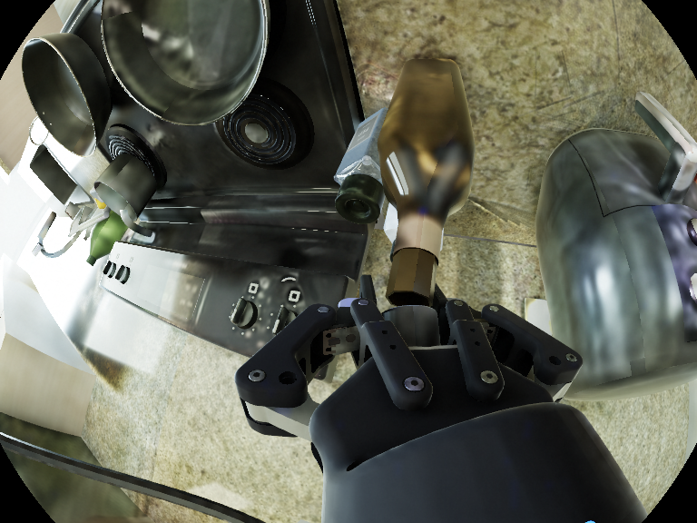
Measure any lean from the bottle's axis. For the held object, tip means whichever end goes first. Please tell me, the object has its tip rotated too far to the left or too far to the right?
Too far to the left.
